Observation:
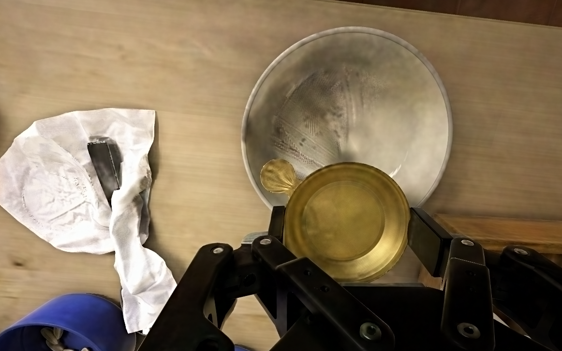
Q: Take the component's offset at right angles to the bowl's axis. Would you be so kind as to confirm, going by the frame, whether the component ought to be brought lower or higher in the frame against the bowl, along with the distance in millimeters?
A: Higher, 43.1 mm

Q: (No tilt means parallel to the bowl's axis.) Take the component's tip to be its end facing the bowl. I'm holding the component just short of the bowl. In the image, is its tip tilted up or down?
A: Down

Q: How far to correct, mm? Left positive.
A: -6.2 mm
